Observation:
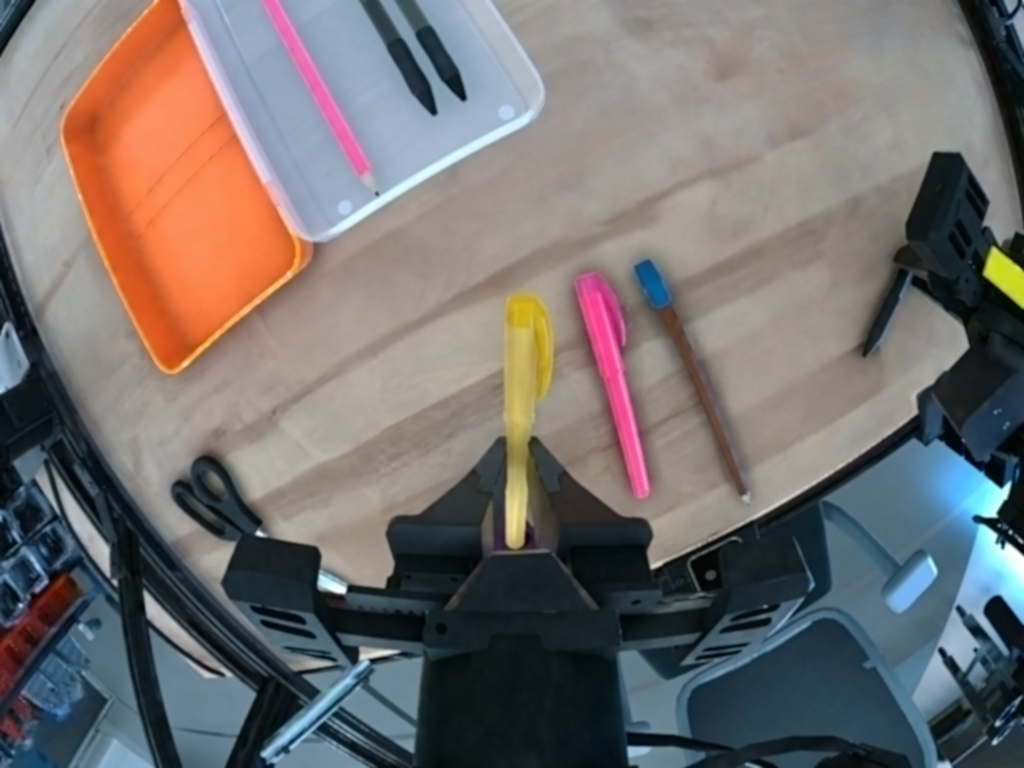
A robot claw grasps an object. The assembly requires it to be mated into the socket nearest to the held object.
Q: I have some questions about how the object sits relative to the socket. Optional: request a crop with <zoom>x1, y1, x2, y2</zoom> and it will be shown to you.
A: <zoom>460, 490, 560, 590</zoom>
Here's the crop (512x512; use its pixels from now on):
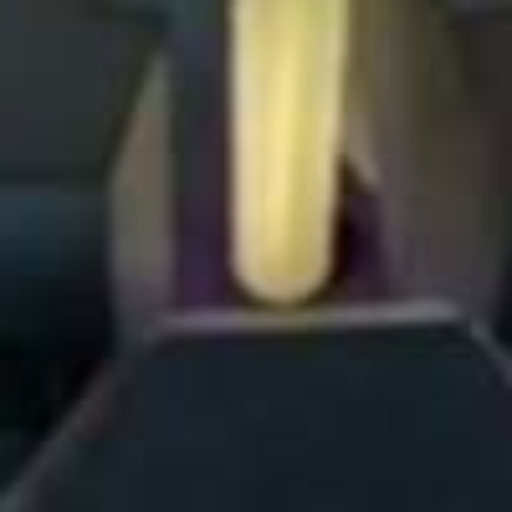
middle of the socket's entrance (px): (306, 245)
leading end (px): (281, 271)
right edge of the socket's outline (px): (372, 249)
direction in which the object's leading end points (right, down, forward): [-0.02, 0.84, 0.54]
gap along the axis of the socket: 0.14 cm
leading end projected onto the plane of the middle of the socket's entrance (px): (281, 281)
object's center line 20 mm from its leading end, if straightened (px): (292, 119)
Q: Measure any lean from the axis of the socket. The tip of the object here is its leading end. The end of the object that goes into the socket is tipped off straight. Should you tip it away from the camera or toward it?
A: toward
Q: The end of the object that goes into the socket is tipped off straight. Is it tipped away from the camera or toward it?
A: away
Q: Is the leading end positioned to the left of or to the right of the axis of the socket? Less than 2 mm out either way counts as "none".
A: left
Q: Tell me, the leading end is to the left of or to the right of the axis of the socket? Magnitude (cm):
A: 0.24 cm left
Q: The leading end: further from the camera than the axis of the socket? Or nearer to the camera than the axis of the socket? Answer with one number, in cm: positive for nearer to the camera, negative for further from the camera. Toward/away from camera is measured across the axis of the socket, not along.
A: 0.61
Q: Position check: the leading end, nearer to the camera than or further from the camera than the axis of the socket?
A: nearer
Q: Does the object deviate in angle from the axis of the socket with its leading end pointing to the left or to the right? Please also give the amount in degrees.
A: 1 deg right
